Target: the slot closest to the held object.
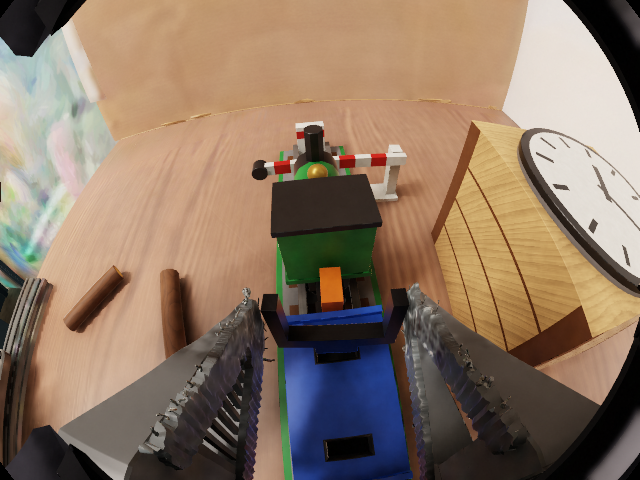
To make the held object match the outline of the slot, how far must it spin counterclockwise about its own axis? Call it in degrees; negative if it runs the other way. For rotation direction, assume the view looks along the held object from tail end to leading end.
5
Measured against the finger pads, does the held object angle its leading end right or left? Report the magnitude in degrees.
Right, 1°
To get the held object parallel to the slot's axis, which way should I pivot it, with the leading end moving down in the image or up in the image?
Up
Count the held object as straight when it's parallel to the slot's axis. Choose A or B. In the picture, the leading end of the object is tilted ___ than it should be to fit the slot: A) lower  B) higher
A
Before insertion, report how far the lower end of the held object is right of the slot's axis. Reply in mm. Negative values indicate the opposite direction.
-0.2
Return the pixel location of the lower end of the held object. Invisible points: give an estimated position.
[336, 346]
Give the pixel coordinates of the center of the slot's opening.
[336, 351]
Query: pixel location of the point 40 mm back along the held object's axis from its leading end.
[334, 305]
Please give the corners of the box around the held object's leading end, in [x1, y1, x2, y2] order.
[316, 339, 356, 354]
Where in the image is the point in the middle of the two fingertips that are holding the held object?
[335, 312]
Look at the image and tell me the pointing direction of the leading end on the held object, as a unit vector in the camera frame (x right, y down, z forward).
[0.07, 0.72, 0.70]
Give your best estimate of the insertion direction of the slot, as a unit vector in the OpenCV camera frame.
[0.04, 0.61, 0.79]
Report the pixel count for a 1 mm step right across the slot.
1.9
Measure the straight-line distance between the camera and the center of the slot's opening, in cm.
14.5 cm
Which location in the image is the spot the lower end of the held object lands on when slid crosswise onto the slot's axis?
[336, 346]
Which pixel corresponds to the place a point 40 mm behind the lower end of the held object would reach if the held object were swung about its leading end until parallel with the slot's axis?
[337, 319]
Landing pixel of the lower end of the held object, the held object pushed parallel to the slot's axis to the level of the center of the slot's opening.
[336, 351]
